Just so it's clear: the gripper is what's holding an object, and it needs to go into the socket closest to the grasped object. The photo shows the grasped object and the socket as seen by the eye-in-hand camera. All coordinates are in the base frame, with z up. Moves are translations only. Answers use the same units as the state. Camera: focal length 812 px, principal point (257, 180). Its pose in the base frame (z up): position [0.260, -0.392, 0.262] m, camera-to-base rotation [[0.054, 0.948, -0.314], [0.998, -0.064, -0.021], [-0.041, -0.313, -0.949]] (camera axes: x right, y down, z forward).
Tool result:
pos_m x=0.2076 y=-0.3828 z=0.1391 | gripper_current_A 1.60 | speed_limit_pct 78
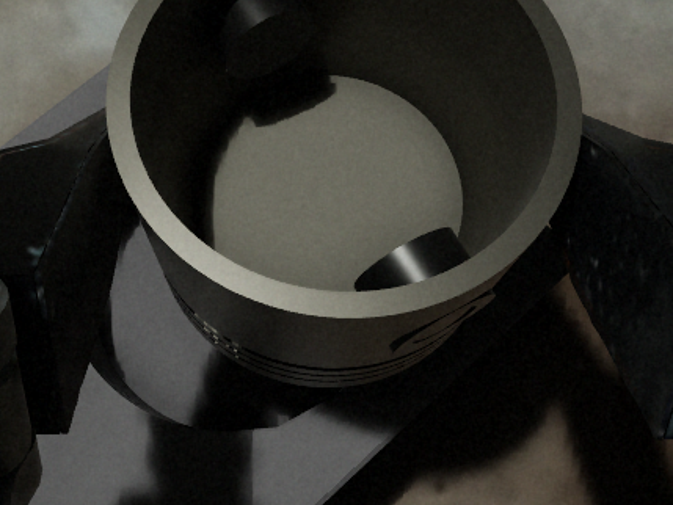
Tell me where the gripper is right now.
x=0.2076 y=-0.3828 z=0.1391

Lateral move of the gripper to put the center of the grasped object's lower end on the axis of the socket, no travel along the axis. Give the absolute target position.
x=0.2116 y=-0.4011 z=0.1391

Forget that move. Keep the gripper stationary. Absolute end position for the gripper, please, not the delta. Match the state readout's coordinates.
x=0.2076 y=-0.3828 z=0.1391
